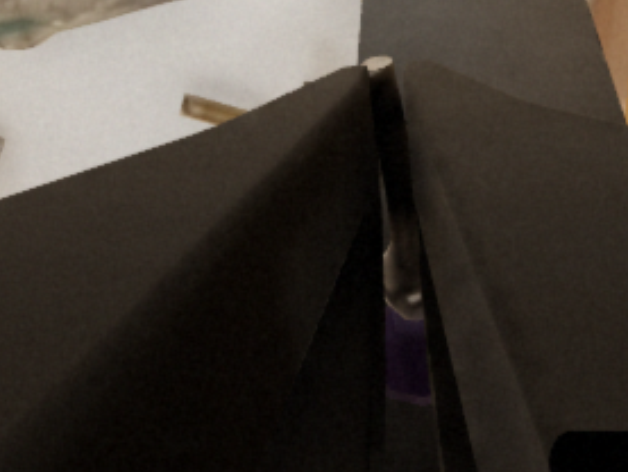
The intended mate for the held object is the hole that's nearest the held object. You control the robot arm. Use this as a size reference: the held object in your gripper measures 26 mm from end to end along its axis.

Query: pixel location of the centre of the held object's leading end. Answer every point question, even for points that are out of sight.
(417, 307)
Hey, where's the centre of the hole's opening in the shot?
(423, 346)
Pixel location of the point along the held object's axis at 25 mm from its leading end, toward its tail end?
(374, 77)
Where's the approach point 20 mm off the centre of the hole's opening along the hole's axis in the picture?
(397, 199)
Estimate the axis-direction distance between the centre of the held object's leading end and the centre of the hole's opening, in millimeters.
3.1 mm
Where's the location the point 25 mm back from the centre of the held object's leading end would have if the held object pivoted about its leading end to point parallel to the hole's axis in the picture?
(382, 115)
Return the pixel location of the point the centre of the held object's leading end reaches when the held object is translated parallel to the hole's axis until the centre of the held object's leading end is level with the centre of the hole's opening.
(420, 328)
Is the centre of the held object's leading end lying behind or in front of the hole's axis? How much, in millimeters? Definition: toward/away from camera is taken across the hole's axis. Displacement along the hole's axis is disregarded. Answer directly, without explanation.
behind, 2.0 mm
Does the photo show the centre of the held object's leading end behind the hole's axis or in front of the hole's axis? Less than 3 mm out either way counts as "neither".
neither
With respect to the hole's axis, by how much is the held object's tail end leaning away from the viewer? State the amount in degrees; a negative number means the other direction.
15
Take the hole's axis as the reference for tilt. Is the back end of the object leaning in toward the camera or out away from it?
away
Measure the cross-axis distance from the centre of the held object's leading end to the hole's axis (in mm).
2.0 mm
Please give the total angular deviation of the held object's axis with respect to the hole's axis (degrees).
15°
